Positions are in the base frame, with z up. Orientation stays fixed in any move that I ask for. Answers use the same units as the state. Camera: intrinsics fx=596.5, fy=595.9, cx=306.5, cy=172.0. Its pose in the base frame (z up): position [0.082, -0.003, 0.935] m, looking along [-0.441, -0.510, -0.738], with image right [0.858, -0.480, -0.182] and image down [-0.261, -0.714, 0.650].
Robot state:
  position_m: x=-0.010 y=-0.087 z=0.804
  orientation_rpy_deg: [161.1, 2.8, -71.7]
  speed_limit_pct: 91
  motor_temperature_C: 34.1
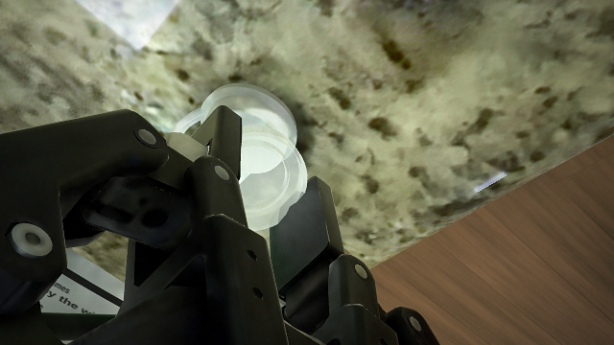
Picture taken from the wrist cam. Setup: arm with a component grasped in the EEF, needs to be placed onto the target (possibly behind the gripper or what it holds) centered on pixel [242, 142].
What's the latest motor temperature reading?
34.1 C
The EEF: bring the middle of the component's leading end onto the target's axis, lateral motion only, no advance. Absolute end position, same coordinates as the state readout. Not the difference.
x=-0.013 y=-0.082 z=0.804
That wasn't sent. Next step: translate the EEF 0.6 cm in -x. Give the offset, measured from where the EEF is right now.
x=-0.006 y=0.000 z=0.000
